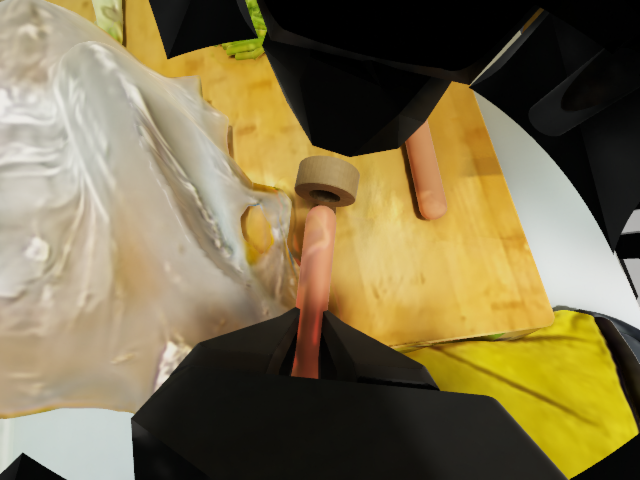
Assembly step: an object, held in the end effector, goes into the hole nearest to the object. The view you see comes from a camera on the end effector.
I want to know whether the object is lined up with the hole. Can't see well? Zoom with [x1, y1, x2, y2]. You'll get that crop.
[240, 150, 410, 320]
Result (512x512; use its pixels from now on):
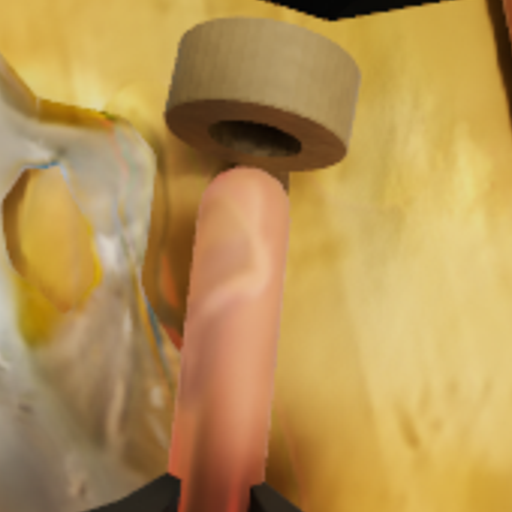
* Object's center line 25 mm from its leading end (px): (236, 289)
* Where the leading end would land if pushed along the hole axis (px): (256, 135)
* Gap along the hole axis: 7 mm
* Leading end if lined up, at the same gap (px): (248, 171)
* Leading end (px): (250, 167)
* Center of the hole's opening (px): (254, 140)
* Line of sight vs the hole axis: 71°

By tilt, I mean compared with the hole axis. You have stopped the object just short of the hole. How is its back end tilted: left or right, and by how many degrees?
Right, 5°
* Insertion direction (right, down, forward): [0.19, -0.97, 0.12]
